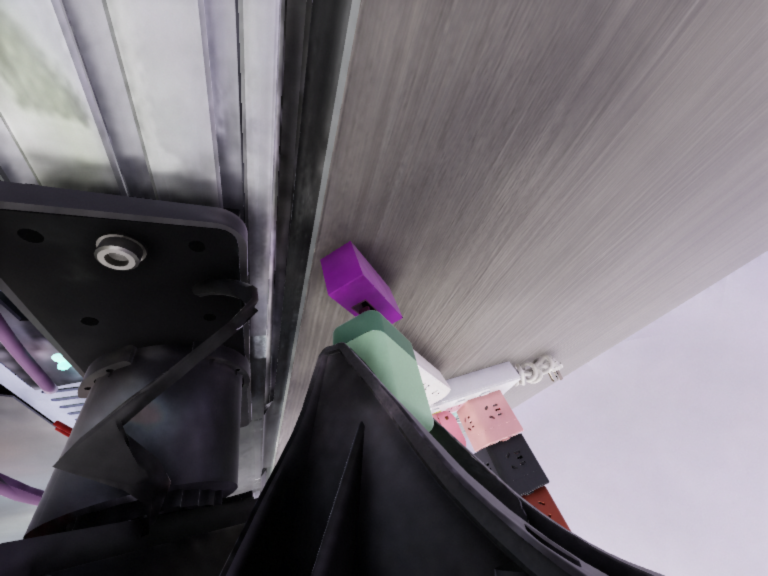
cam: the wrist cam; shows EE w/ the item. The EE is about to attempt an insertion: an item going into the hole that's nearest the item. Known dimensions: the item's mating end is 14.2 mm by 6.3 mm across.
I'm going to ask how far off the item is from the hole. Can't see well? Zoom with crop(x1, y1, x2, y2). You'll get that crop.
crop(310, 280, 440, 410)
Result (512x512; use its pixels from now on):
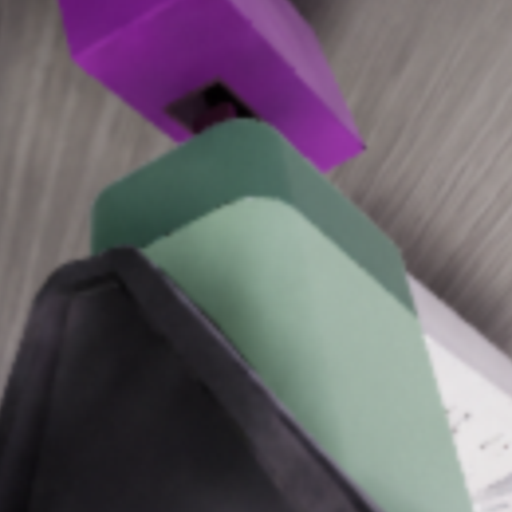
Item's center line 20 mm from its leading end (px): [256, 249]
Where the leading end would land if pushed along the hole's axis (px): [231, 117]
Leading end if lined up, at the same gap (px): [227, 138]
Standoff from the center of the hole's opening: 3.3 mm
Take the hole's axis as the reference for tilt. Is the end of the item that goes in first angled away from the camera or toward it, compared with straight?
away
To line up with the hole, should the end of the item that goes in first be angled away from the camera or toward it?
toward
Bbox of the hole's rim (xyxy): [168, 81, 270, 156]
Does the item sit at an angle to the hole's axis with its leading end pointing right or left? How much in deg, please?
8° right
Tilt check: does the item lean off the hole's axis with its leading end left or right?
Right
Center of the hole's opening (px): [221, 120]
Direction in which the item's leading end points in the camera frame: [-0.16, -0.66, 0.74]
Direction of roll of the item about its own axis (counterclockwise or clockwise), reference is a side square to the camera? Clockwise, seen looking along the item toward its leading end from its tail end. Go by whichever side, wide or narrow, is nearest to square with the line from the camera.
Counterclockwise
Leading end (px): [238, 135]
